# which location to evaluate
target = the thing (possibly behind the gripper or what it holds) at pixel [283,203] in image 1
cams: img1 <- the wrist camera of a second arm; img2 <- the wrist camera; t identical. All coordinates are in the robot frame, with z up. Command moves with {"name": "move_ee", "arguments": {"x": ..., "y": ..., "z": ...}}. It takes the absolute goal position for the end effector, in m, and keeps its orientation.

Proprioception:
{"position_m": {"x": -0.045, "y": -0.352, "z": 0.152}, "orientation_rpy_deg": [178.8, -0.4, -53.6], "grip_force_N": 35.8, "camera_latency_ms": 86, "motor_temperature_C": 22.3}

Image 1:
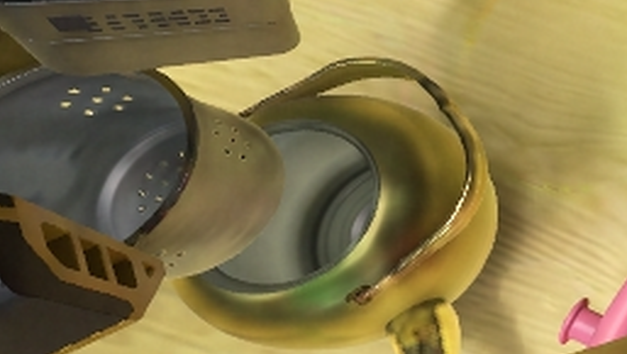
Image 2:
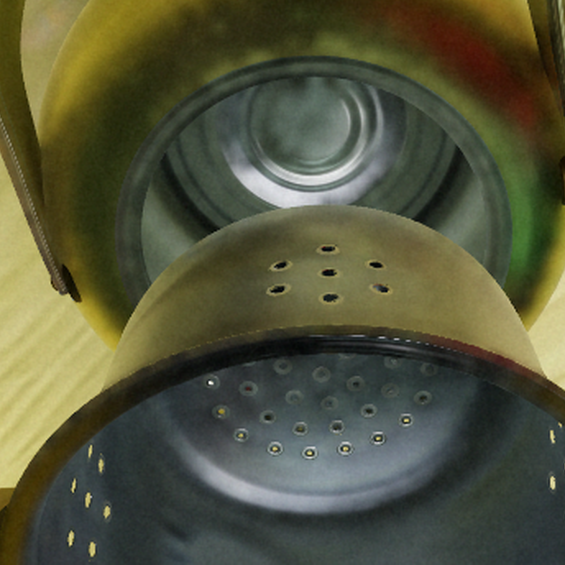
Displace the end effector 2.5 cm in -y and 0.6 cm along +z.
{"name": "move_ee", "arguments": {"x": -0.045, "y": -0.377, "z": 0.158}}
